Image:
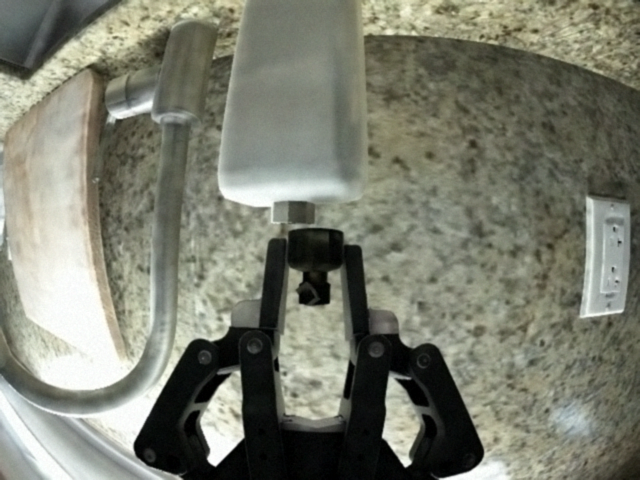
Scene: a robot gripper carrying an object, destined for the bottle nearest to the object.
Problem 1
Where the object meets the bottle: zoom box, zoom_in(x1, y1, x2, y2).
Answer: zoom_in(230, 170, 380, 320)
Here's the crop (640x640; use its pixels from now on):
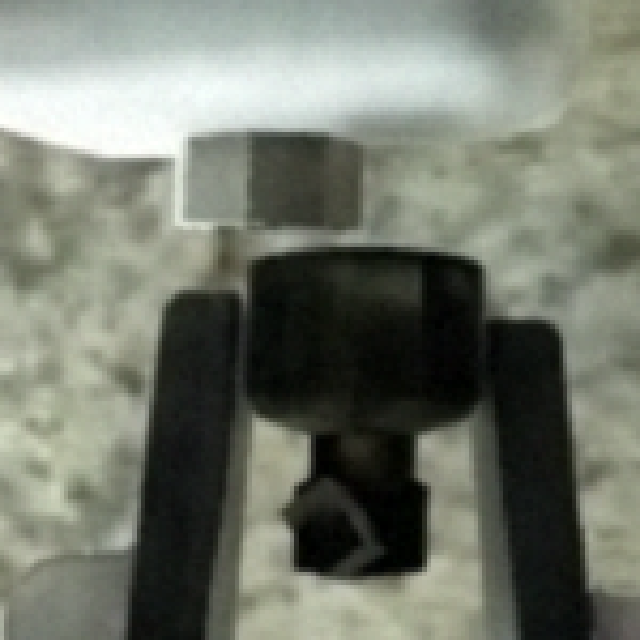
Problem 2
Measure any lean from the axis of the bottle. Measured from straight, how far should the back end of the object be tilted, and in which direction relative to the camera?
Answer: 7°, away from the camera
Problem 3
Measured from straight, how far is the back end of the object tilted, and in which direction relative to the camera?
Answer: 7°, toward the camera
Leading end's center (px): [367, 264]
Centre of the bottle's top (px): [265, 227]
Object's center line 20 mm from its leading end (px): [361, 468]
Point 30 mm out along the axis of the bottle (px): [259, 511]
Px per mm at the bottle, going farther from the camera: 0.5
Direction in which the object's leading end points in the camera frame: [0.03, -1.00, 0.10]
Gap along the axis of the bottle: 3.6 mm
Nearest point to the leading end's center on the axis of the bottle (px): [264, 262]
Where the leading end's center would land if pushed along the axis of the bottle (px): [368, 228]
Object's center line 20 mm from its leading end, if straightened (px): [361, 465]
